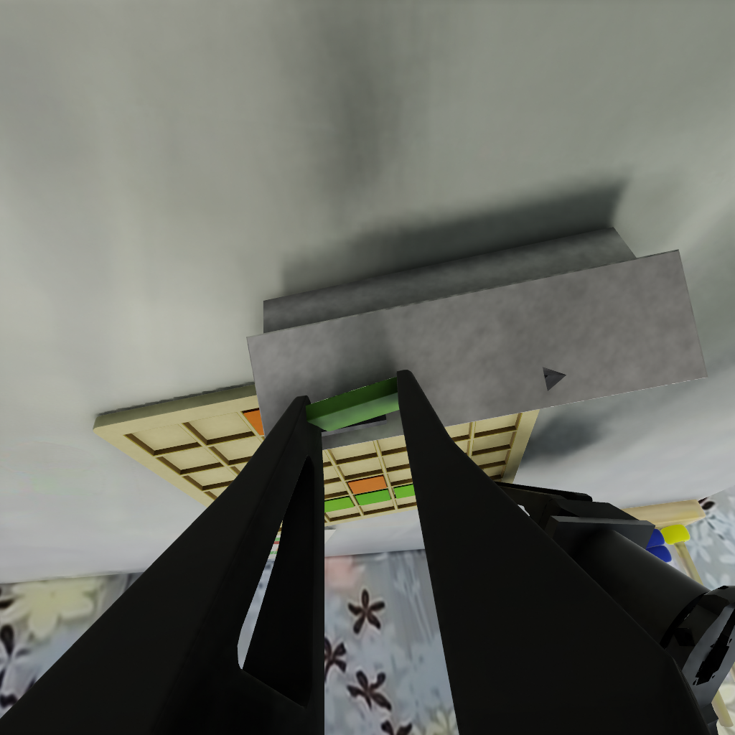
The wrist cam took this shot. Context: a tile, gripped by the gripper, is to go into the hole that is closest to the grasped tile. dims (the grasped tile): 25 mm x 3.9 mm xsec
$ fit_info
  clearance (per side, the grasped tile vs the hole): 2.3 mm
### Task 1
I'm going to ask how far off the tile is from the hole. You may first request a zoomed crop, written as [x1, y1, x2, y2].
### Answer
[210, 240, 490, 520]
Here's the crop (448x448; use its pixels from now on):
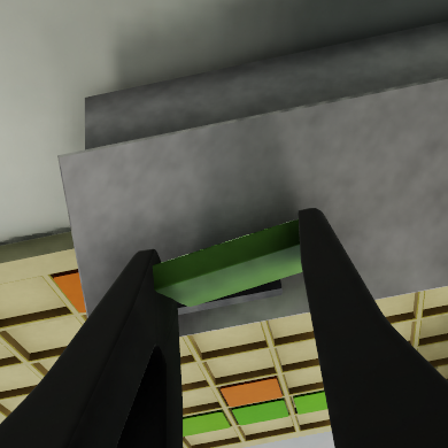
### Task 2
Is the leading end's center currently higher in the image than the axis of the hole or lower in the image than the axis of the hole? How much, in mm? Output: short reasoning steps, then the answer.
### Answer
Leading end at [250, 277], hole at [201, 287]
Gap along the axis ≈ 1.9 mm
Pushed straight in, it lands at [251, 276]
Its miss has a component of 10.7 px toward the top of the picture
Scale that way ≈ 5.38 px/mm
Offset = 10.7 / 5.38 = 2.0 mm
=> Higher, 2.0 mm
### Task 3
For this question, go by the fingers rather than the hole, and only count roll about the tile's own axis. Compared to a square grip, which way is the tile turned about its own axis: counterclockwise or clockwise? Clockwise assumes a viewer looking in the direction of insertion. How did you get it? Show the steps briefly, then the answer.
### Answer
Across its leading end, its midline runs from [186, 297] to [315, 256]
Square in the fingers, that would run from [184, 287] to [318, 267]
So it's rolled about 9° counterclockwise
=> Counterclockwise
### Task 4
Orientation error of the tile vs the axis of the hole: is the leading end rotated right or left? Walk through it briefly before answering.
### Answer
Leading end at [250, 277]
20 mm back along its center line: [232, 259]
If it were straight, that would be at [244, 286]
The difference has a component of 12.1 px left
At about 6.41 px/mm, that's 12.1 / 6.41 = 1.9 mm
Its tail end leans asin(1.9 / 20) = 5° that way, so its leading end points right
=> Right
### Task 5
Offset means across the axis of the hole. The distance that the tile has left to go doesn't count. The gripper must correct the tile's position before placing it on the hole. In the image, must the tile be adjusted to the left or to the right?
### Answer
To the left
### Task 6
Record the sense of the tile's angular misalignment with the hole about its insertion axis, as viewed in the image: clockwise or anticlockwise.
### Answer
anticlockwise
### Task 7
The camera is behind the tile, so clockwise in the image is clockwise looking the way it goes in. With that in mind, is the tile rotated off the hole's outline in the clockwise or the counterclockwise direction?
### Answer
It's rotated off in the counterclockwise direction.
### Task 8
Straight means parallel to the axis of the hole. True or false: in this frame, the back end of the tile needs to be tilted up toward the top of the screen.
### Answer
False
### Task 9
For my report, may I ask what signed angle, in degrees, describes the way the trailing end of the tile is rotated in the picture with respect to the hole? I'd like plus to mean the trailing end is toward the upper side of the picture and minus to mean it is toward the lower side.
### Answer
+12°
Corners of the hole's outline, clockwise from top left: [120, 279], [274, 249], [283, 294], [128, 324]
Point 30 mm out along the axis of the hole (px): [175, 304]
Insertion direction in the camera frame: [0.05, 0.03, 1.00]
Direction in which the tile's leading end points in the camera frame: [0.14, 0.24, 0.96]
